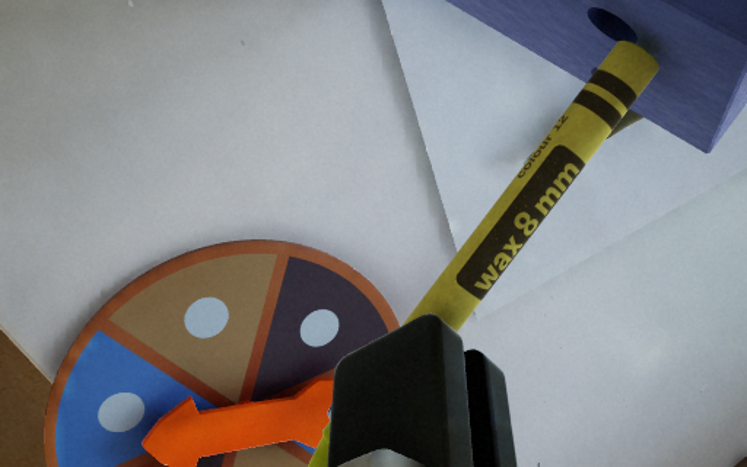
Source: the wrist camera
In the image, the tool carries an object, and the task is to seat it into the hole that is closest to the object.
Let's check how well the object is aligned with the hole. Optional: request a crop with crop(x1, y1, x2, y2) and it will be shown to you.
crop(487, 0, 747, 260)
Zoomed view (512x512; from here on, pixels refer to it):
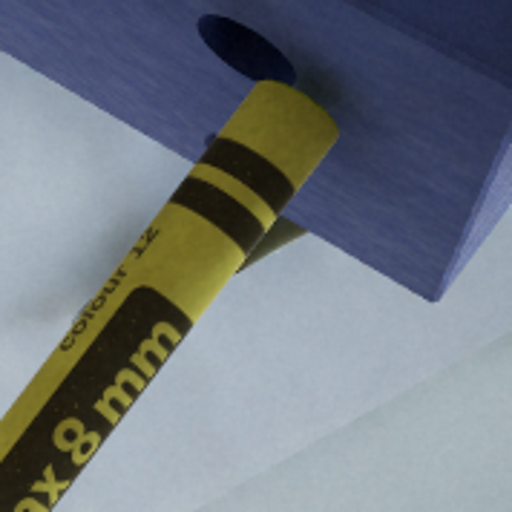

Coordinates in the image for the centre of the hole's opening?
[246, 52]

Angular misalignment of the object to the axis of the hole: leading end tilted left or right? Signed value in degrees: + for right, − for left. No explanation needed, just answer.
1

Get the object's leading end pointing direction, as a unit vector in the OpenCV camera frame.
[0.60, -0.80, -0.07]

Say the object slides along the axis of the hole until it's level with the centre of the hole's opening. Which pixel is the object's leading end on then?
[315, 86]

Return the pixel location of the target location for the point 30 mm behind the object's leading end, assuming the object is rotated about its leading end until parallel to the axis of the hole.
[84, 399]

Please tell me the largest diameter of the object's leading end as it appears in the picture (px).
98 px

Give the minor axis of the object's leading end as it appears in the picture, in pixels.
31 px

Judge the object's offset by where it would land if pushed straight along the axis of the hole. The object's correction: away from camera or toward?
Away from the camera.

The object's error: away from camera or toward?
Toward the camera.

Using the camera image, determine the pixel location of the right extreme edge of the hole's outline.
[294, 84]

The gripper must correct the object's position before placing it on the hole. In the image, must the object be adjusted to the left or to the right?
To the left

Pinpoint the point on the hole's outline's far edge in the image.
[234, 69]

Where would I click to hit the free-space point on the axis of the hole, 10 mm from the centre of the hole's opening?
[175, 147]

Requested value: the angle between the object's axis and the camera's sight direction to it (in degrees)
73 deg

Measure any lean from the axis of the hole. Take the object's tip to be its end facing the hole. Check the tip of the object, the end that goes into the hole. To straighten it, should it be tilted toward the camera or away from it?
Away from it

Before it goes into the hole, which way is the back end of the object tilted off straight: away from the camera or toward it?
The back end is tilted 2° away from the camera.

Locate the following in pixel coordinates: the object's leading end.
[299, 107]

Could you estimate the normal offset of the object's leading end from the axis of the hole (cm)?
0.68 cm
